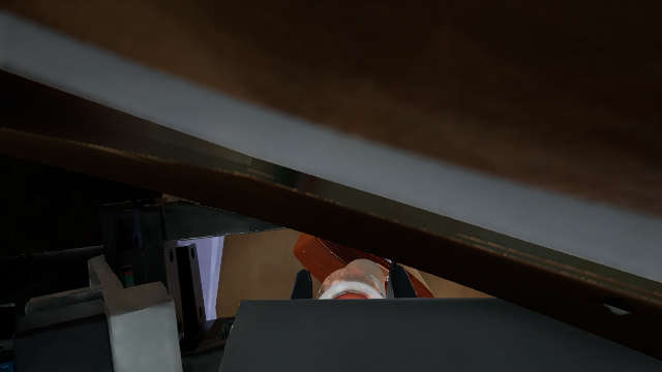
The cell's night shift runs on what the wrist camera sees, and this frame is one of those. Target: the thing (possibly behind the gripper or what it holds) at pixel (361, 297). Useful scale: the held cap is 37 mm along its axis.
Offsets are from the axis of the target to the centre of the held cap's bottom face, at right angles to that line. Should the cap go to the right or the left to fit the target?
It should go to the right.
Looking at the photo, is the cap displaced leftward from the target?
Yes
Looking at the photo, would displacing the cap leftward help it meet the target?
No
